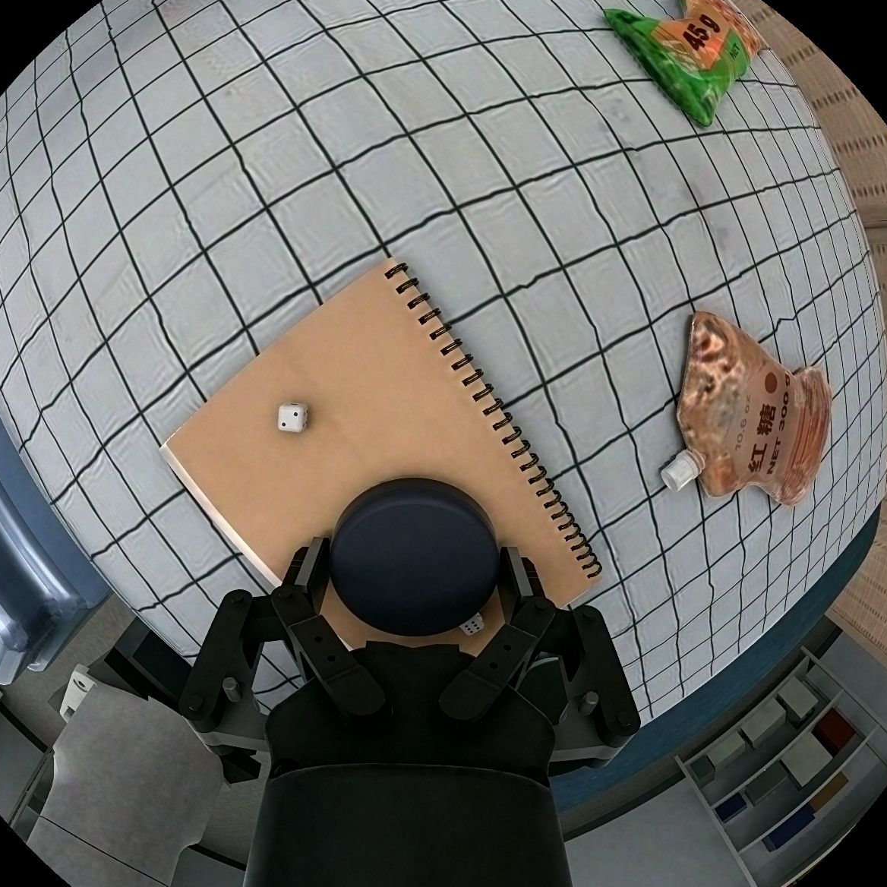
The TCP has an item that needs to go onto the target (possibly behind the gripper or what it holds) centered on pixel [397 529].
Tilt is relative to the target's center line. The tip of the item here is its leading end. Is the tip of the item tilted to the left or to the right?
The tip is tilted to the right.
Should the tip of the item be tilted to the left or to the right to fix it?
The tip should be tilted to the left.
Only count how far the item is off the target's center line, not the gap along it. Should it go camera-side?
Yes.
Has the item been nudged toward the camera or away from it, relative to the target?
Away from it
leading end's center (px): (414, 556)
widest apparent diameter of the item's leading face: 166 px
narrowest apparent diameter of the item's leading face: 143 px
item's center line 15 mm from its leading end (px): (414, 573)
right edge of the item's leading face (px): (497, 551)
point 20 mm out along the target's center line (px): (397, 549)
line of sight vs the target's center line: 26.6°
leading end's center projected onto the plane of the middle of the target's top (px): (413, 549)
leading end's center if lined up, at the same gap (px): (397, 536)
